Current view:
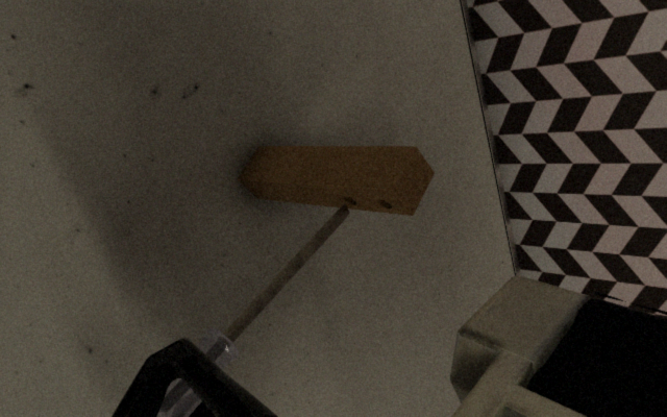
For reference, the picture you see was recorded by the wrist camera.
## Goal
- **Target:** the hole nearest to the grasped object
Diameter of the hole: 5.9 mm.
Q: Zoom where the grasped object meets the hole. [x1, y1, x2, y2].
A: [260, 160, 380, 280]
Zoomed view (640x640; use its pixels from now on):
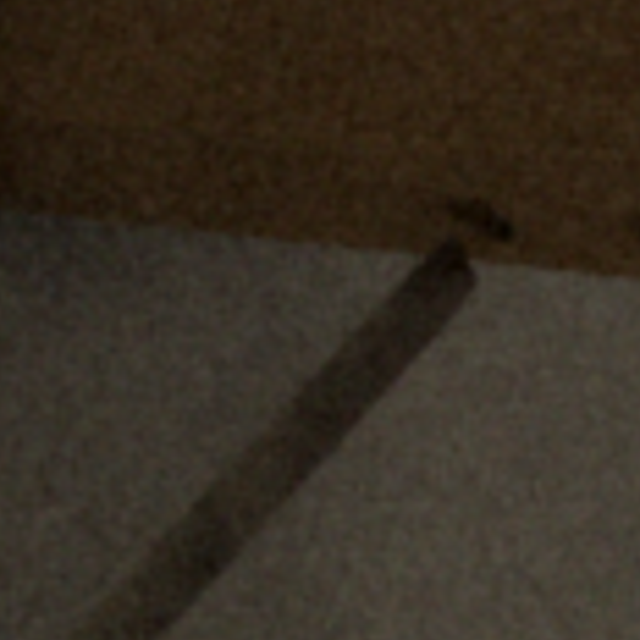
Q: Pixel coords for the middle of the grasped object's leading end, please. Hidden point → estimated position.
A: (464, 258)
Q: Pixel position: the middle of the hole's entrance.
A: (480, 219)
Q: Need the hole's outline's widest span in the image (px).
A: 77 px
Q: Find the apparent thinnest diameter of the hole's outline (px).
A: 30 px
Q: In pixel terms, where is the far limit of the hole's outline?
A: (473, 232)
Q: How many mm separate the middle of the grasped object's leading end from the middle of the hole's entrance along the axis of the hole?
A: 3.3 mm
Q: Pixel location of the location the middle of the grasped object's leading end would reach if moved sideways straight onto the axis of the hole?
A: (460, 255)
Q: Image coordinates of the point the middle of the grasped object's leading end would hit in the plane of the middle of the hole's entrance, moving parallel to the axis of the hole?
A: (484, 222)
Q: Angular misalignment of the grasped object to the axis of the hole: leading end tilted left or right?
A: right
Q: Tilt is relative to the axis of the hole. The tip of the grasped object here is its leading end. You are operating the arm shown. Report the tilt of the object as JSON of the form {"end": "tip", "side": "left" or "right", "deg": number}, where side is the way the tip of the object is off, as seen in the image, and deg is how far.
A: {"end": "tip", "side": "right", "deg": 11.8}
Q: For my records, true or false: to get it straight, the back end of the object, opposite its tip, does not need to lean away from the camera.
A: False
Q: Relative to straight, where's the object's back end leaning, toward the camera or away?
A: It's leaning toward the camera.
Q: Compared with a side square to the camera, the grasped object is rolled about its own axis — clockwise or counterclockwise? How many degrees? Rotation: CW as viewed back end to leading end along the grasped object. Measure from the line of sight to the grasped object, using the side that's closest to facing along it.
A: Hard to tell from this view: somewhere between 64.0 degrees clockwise and 23.0 degrees clockwise. I'd look again from closer, or from another side.
